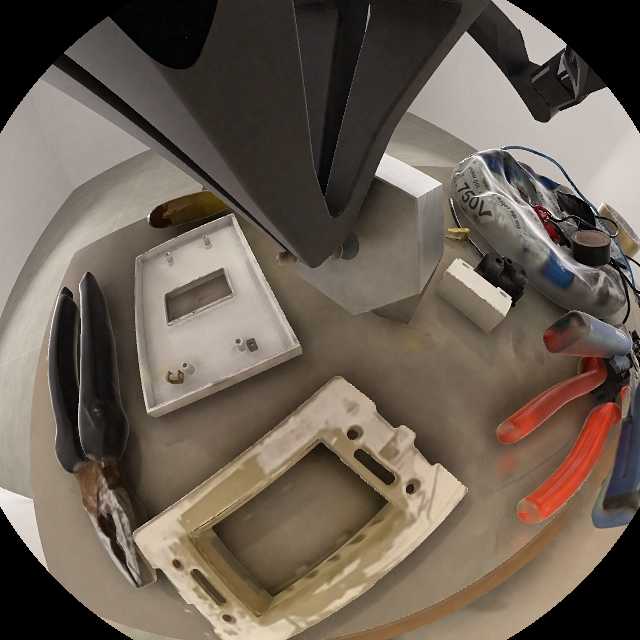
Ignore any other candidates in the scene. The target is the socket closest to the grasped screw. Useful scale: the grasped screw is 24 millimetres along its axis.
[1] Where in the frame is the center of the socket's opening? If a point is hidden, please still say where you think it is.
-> (343, 243)
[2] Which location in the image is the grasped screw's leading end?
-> (334, 249)
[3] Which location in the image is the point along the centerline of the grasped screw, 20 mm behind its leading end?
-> (291, 257)
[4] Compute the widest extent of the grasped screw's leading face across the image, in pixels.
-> 21 px
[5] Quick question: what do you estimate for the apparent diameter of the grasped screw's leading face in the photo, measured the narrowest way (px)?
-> 18 px
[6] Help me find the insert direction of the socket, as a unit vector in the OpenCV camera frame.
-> [0.58, -0.55, 0.60]
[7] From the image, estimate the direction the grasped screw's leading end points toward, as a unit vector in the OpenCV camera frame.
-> [0.56, -0.31, 0.77]
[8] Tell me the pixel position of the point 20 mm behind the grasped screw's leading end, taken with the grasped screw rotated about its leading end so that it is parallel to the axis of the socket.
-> (290, 279)
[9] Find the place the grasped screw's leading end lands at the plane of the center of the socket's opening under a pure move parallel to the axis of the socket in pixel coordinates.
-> (337, 248)
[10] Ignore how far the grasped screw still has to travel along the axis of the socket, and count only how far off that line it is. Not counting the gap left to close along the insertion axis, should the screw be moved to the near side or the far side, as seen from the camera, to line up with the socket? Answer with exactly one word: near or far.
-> near
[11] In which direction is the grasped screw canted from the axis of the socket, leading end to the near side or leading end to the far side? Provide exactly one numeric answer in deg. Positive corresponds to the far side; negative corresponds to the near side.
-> +11.8
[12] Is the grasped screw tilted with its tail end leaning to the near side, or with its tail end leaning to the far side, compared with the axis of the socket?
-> Near side
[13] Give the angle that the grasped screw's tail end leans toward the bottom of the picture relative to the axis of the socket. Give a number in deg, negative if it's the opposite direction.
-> -12.5
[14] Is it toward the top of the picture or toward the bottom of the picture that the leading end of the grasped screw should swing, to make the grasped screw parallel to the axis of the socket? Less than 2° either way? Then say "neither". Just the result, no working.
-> Up
